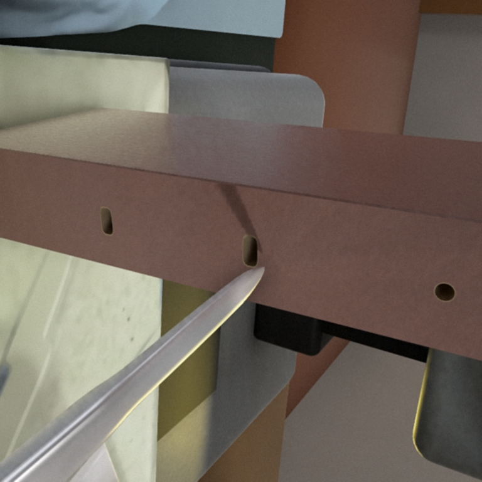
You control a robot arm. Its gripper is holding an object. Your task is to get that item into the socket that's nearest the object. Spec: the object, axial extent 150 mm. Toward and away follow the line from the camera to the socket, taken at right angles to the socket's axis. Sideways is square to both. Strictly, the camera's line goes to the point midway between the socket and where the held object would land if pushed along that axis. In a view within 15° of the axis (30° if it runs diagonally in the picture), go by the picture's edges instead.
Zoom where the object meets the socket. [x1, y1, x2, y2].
[190, 190, 340, 340]
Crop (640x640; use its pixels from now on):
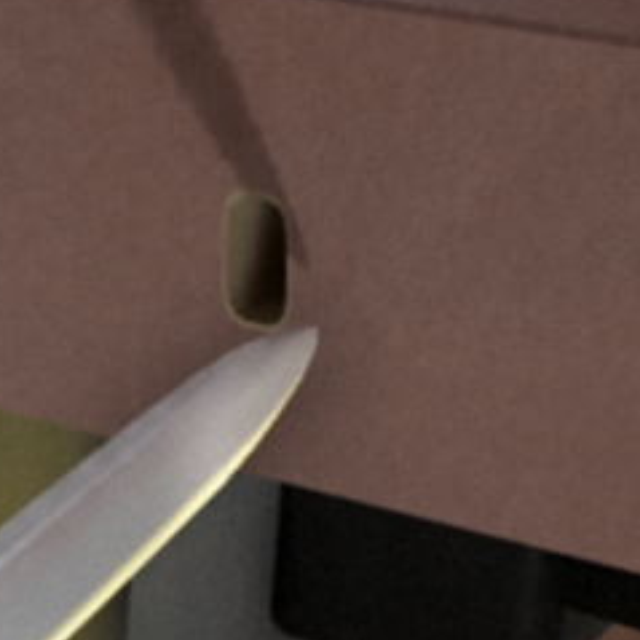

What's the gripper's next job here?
Swing the object's tail end 7 degrees to the far side, pivoting on its leading end. Move the object 4.4 mm toward the top of the picture and 1.8 mm to the far side. Then push it straight in.
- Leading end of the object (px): x=314, y=335
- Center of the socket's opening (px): x=256, y=261
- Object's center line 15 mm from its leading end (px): x=179, y=455
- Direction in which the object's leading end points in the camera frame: [0.40, -0.28, 0.87]
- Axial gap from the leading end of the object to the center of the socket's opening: 2.5 mm
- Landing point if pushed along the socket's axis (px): x=338, y=315
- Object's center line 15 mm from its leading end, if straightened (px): x=149, y=474
